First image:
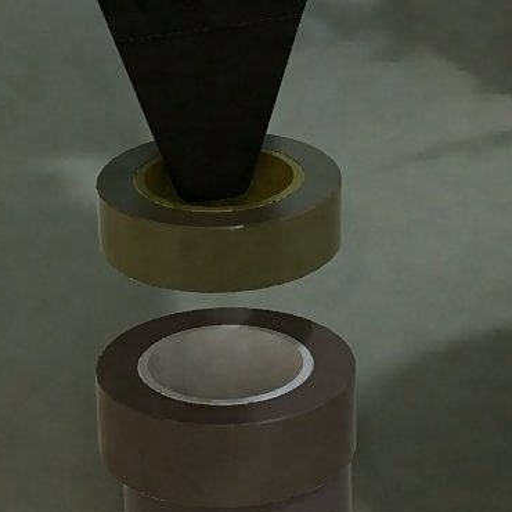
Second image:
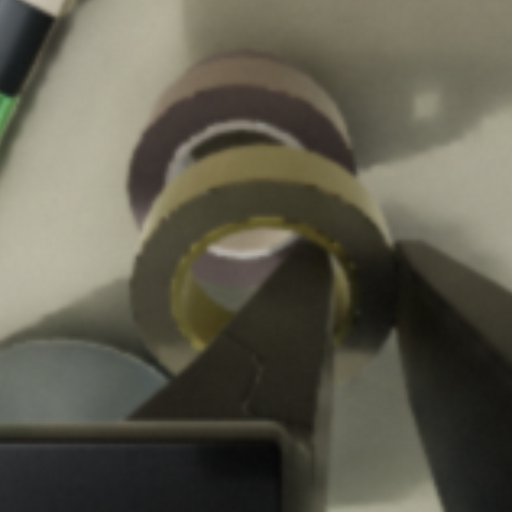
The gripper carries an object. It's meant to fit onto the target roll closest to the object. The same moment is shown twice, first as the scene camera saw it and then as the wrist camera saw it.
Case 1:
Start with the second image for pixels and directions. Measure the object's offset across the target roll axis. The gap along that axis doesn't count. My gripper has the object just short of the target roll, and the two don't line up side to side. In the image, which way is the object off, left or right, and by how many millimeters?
Right, 3.8 mm
